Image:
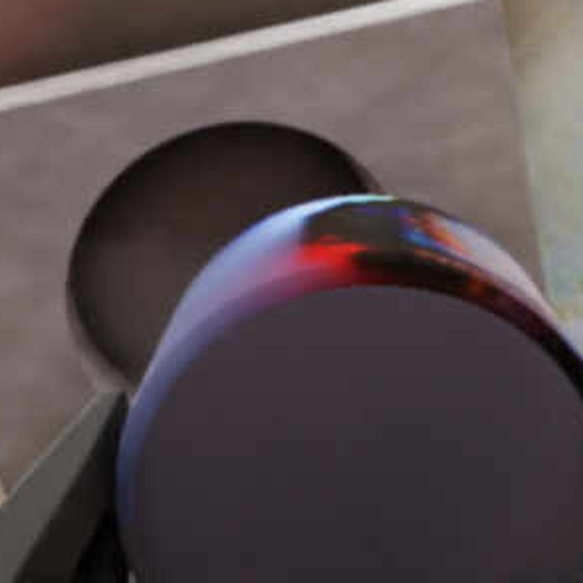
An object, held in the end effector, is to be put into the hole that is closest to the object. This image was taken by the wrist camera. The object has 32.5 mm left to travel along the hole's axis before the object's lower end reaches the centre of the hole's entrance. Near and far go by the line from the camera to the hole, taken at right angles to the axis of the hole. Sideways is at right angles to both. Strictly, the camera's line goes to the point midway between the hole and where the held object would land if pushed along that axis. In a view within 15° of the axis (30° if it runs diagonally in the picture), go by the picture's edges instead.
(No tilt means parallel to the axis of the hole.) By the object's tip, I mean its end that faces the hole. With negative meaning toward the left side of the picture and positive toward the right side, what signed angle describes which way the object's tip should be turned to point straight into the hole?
-12°
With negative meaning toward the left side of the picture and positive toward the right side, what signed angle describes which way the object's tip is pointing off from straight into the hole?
+12°
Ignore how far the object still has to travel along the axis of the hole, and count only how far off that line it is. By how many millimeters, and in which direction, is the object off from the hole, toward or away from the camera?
12 mm away from the camera
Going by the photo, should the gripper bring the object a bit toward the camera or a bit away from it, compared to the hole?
A bit toward the camera, 12 mm.
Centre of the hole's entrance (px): (247, 293)
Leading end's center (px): (361, 389)
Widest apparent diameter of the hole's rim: 350 px
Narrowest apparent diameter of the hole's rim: 323 px
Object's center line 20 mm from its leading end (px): (366, 451)
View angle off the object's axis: 25°
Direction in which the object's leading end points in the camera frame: [-0.04, -0.23, 0.97]
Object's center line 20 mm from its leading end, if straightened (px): (400, 447)
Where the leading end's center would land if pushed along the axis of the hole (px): (316, 321)
